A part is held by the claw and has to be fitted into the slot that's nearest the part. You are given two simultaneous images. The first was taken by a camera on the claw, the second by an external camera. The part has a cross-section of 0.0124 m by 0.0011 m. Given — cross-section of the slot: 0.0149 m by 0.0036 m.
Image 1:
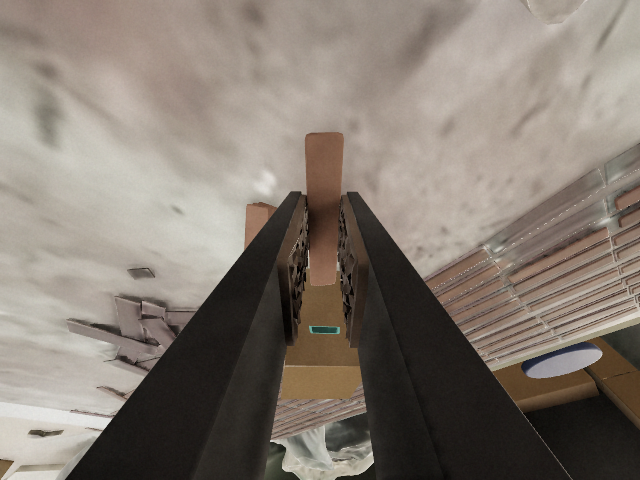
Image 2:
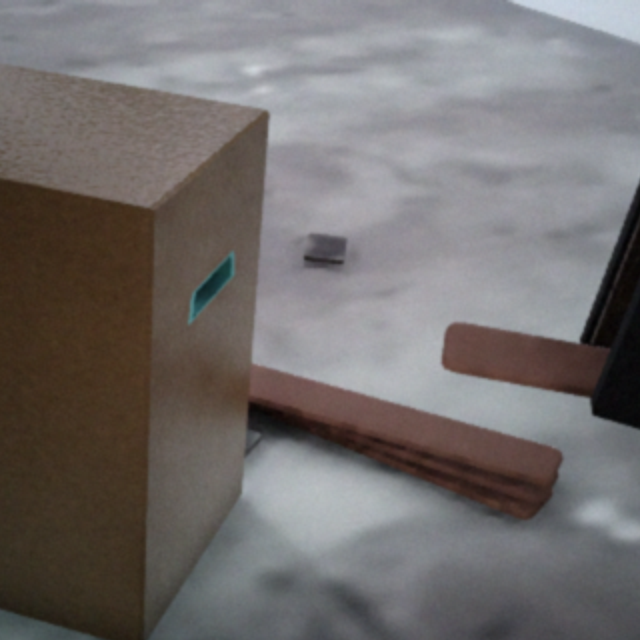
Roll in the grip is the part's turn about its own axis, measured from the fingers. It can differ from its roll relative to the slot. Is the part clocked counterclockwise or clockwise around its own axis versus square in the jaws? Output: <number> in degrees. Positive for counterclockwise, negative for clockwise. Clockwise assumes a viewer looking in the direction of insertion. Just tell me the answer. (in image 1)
9
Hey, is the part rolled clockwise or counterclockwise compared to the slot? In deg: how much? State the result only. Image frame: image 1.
counterclockwise, 4°
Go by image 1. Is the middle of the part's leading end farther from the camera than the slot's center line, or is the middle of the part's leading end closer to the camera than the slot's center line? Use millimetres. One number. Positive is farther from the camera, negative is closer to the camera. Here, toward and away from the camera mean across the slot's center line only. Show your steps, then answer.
Image 1: leading end at [323, 285], slot at [324, 329]
Image 2: leading end at [443, 342], slot at [213, 285]
Let g be the gap along the axis, d the offset away from image 1's camera, and s the offset to the right in image 1
s ≈ -6.8 mm
In image 1 it looks 18.5 mm out along the axis: 0.53 g + 0.85 d + 0.04 s = 18.5
In image 2 it looks 32.3 mm out along the axis: 0.95 g + 0.05 d - 0.3 s = 32.3
Solving: g = 31.7 mm, d = 2.3 mm
Final answer: 2.3
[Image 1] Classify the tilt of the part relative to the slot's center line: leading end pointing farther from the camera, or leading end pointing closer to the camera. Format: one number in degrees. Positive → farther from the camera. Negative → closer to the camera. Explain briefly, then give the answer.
Leading end at [323, 285]
50 mm back along its center line: [324, 182]
If it were straight, that would be at [347, 186]
The difference has a component of 0.0 px closer to the camera
At about 1.1 px/mm, that's 0.0 / 1.1 = 0.0 mm
Its back end leans asin(0.0 / 50) = 0° that way
Final answer: 0
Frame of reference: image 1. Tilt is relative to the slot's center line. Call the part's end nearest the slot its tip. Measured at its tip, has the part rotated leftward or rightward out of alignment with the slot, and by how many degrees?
Rightward, 9°
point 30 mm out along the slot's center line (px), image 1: [335, 295]
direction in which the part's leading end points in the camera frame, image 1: [0.00, 0.83, 0.56]
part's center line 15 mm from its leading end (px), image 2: [553, 362]
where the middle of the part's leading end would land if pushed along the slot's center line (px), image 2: [226, 296]
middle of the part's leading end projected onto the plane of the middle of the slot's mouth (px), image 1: [314, 322]
